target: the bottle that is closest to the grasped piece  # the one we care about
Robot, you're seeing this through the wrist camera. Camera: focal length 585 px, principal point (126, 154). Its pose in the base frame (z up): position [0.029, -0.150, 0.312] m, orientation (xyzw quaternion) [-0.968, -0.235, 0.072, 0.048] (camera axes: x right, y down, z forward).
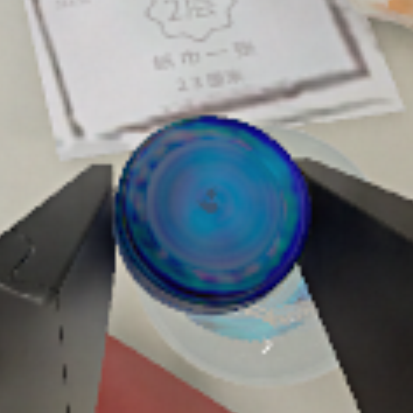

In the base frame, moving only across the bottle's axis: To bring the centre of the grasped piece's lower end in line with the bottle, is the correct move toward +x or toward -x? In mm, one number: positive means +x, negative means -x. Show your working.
Move to the right ≈ 14.9 mm, along [0.89, 0.47, 0.00]
Move toward the bottom of the picture ≈ 5.3 mm, along [0.47, -0.89, 0.00]
x: 14.9 × 0.89 + 5.3 × 0.47 = 15.8 mm
Final answer: 15.8
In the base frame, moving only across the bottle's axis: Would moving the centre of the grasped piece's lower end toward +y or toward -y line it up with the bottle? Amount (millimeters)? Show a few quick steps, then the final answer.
Move to the right ≈ 14.9 mm, along [0.89, 0.47, 0.00]
Move toward the bottom of the picture ≈ 5.3 mm, along [0.47, -0.89, 0.00]
y: 14.9 × 0.47 + 5.3 × -0.89 = 2.3 mm
Final answer: +y, 2.3 mm
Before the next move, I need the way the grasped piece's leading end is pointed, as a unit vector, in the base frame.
[0.00, -0.24, -0.97]
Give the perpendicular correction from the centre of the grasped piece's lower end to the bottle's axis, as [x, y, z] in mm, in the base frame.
[15.6, 2.3, 0.0]
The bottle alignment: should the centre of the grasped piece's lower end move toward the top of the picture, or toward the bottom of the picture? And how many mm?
down, 5.3 mm
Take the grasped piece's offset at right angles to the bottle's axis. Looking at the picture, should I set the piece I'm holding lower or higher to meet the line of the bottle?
lower
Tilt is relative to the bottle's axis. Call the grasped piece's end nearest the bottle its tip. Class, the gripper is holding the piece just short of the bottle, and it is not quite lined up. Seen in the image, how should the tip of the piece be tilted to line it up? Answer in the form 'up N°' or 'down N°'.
up 12°
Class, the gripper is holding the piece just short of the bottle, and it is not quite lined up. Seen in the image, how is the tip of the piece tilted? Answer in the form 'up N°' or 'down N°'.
down 12°
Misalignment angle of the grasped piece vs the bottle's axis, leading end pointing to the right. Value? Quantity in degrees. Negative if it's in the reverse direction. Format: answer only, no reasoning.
-6
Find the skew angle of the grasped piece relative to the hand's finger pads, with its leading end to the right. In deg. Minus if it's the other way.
0
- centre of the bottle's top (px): (282, 253)
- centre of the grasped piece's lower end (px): (202, 224)
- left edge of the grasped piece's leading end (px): (114, 222)
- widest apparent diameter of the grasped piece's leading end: 179 px
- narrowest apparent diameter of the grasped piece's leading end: 170 px
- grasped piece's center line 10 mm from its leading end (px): (209, 211)
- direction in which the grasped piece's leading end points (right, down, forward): [0.01, 0.34, 0.94]
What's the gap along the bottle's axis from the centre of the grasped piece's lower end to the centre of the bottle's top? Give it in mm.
Unclear when looking along the axis: roughly 0 to 13 mm. A side view would settle it.
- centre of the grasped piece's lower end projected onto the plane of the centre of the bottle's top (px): (202, 225)
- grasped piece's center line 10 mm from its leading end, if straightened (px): (203, 224)
